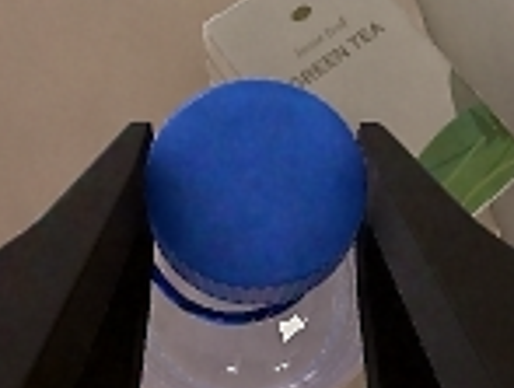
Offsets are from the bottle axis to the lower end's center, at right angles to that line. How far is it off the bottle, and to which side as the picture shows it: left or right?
3 mm to the right
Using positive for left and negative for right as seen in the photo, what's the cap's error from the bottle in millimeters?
-3 mm
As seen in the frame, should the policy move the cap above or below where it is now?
Below
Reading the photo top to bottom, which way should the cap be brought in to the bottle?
Toward the bottom
